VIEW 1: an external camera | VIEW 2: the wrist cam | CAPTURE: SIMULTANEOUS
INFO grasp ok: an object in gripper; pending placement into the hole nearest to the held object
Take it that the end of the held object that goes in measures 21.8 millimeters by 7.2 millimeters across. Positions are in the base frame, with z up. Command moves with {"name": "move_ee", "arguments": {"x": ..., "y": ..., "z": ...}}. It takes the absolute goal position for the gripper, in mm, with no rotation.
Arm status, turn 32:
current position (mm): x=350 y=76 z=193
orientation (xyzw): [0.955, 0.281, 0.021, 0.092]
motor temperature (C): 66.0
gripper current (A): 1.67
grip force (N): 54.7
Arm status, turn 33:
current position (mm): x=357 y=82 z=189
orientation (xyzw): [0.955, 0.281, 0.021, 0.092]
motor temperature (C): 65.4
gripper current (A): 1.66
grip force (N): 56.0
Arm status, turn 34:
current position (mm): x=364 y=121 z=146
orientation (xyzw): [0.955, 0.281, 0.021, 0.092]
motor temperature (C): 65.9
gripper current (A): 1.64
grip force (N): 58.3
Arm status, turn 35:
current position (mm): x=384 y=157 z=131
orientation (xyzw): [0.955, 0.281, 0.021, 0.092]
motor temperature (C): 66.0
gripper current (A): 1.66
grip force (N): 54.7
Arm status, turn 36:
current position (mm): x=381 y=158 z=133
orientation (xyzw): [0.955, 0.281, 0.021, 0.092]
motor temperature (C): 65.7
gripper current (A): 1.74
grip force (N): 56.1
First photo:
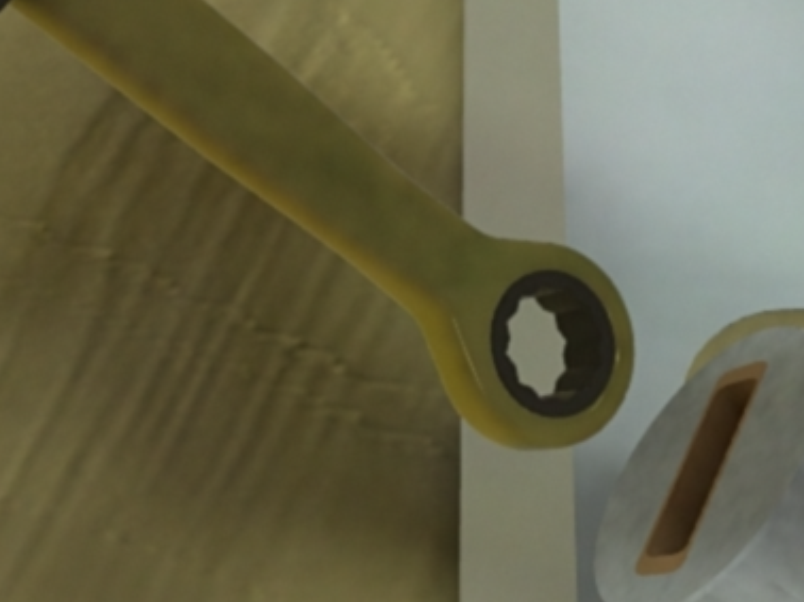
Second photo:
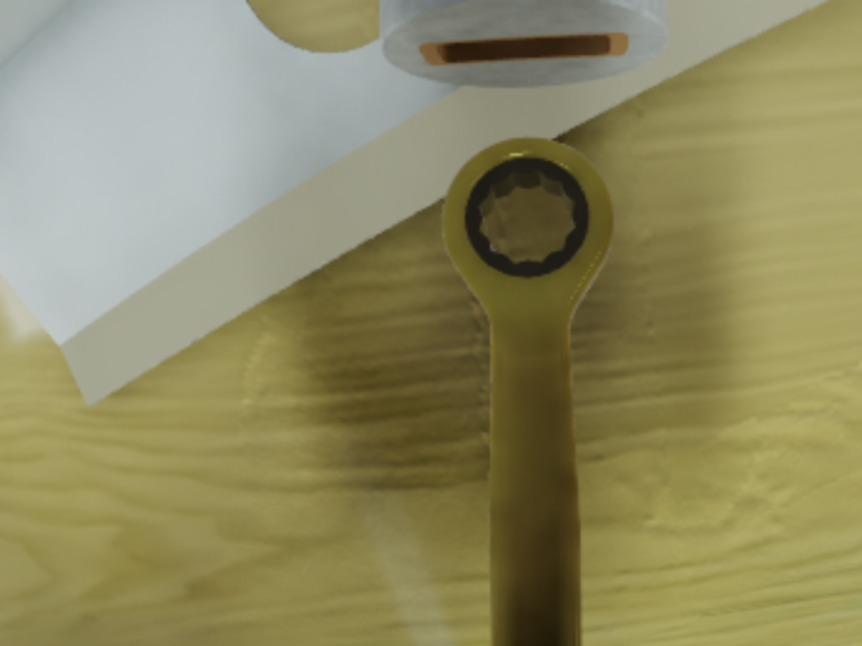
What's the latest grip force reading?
56.1 N

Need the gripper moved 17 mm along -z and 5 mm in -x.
{"name": "move_ee", "arguments": {"x": 376, "y": 158, "z": 116}}
